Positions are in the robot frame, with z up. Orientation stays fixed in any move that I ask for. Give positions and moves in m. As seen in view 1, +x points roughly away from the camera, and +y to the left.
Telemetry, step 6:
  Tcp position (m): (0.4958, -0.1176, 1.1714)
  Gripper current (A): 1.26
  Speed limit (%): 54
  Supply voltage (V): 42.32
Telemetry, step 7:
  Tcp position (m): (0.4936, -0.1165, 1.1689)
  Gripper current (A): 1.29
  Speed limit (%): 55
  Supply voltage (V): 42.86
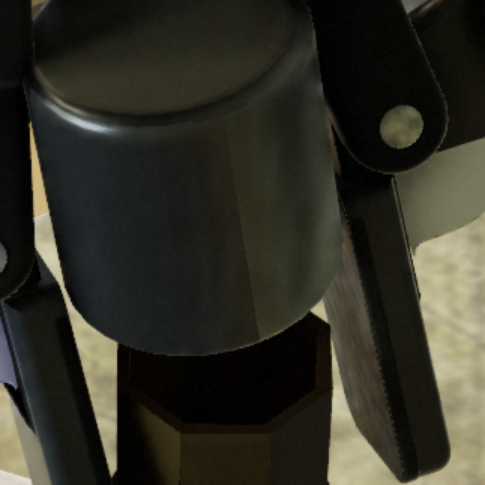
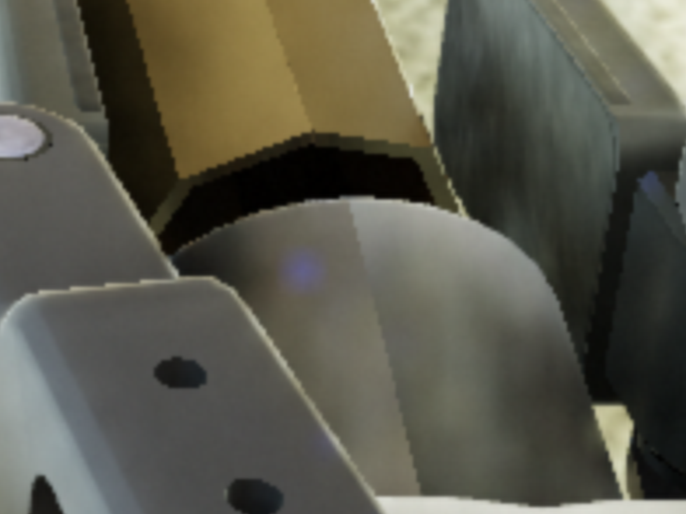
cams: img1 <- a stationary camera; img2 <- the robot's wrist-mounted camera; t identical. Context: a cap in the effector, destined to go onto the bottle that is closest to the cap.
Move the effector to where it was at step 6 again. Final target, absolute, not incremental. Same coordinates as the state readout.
(0.4958, -0.1176, 1.1714)
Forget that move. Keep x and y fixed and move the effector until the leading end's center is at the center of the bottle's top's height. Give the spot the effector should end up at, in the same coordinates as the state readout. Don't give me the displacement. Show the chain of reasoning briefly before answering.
Now at (0.4936, -0.1165, 1.1689)
Move by (0.0000, 0.0000, -0.0108)
x: 0.4936 + 0.0000 = 0.4936
y: -0.1165 + 0.0000 = -0.1165
z: 1.1689 - 0.0108 = 1.1581
Final answer: (0.4936, -0.1165, 1.1581)
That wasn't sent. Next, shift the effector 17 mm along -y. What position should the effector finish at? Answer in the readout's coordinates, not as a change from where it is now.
(0.4936, -0.1335, 1.1689)
